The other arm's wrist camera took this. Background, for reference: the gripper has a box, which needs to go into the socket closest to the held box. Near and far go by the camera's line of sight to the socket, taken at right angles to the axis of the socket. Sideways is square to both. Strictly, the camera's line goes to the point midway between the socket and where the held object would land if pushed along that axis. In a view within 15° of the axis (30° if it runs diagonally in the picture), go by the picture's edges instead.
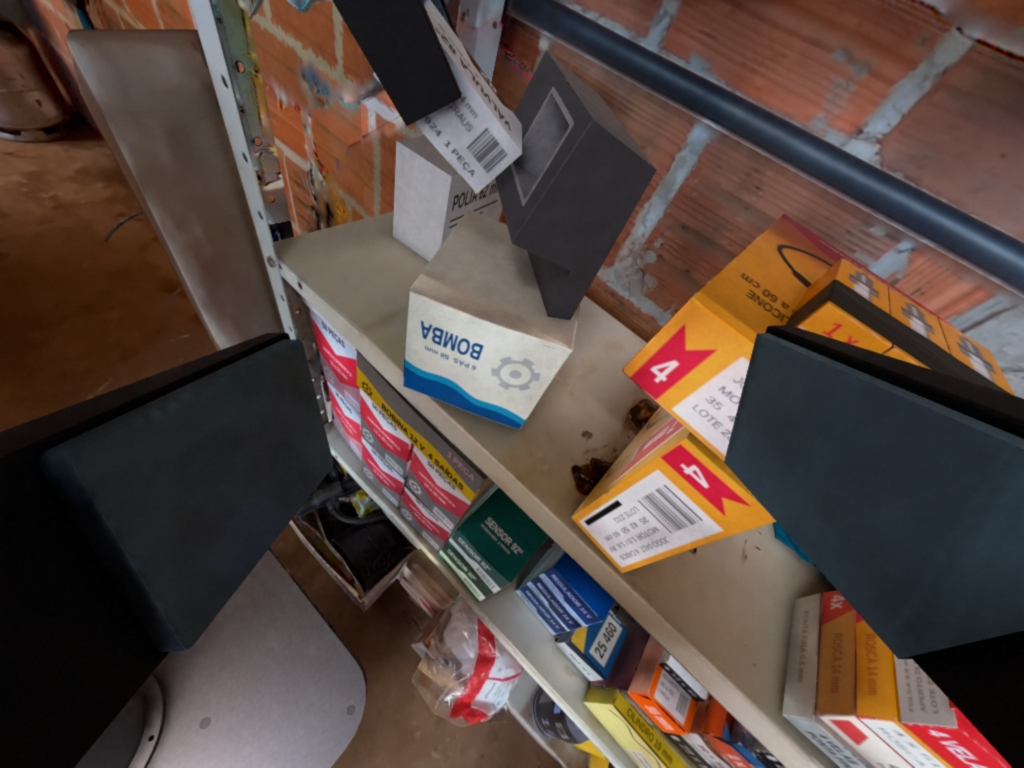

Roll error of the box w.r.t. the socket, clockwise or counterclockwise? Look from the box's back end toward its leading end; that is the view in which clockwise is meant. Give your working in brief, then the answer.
Across its leading end, its midline runs from (478, 178) to (522, 139)
Matched to the socket, that would run from (478, 180) to (522, 137)
So it's rolled about 6° clockwise
So: Clockwise

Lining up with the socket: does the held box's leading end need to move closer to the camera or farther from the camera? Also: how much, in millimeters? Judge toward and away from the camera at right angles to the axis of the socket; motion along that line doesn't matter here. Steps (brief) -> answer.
Leading end at (499, 159), socket at (538, 146)
Gap along the axis ≈ 7.9 mm
Pushed straight in, it lands at (510, 166)
Its miss has a component of 16.5 px farther from the camera
Scale that way ≈ 0.67 px/mm
Offset = 16.5 / 0.67 = 24.6 mm
So: Closer, 24.6 mm

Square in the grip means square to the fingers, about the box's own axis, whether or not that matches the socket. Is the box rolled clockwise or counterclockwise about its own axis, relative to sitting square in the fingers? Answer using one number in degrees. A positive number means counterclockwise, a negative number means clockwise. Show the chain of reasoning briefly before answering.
Across its leading end, its midline runs from (478, 178) to (522, 139)
Square in the fingers, that would run from (478, 179) to (522, 138)
So it's rolled about 1° clockwise
So: -1

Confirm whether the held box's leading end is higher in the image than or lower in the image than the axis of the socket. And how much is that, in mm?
Lower, 15.3 mm

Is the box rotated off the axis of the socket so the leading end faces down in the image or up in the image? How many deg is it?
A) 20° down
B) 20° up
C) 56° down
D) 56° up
A

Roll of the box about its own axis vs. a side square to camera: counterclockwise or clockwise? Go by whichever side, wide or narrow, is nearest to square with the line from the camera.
Clockwise
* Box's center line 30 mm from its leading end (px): (462, 112)
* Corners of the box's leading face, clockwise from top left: (479, 163), (522, 124), (523, 154), (476, 195)
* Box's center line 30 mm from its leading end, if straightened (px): (452, 131)
